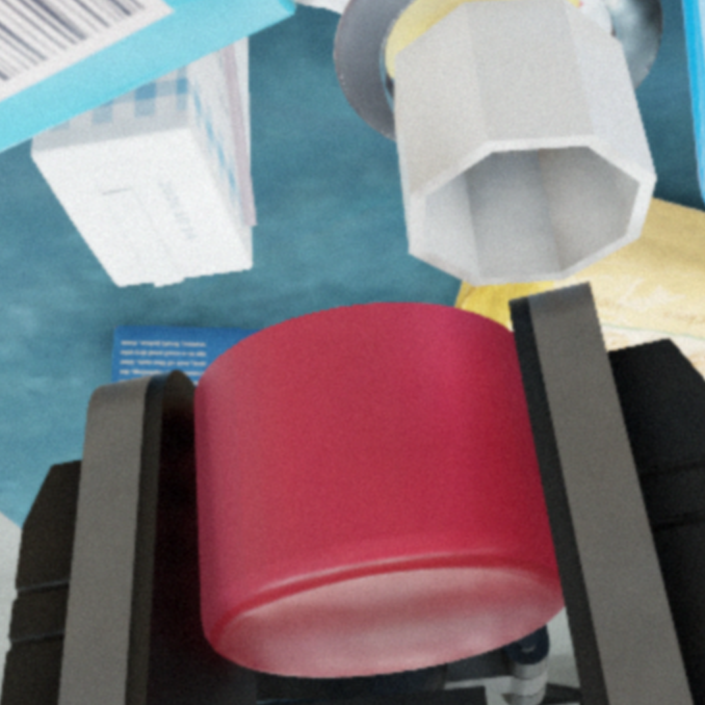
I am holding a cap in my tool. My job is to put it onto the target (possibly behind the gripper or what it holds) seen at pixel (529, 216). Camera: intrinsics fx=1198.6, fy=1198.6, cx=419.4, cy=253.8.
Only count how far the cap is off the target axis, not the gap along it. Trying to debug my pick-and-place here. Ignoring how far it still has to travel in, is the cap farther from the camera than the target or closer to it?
Farther
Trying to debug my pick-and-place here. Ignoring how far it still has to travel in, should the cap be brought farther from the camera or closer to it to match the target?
Closer
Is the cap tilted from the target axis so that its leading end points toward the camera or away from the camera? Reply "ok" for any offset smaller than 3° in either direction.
ok
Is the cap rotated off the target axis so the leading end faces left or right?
Left
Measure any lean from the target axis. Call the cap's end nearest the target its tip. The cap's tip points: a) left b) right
a
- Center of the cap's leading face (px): (365, 391)
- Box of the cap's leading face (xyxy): [193, 302, 531, 463]
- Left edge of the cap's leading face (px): (198, 418)
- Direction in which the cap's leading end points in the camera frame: [-0.13, -0.83, 0.55]
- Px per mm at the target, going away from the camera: 6.3
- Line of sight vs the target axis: 54°
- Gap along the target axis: 15.5 mm
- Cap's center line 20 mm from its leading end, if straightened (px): (382, 617)
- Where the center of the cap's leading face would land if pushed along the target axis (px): (353, 248)
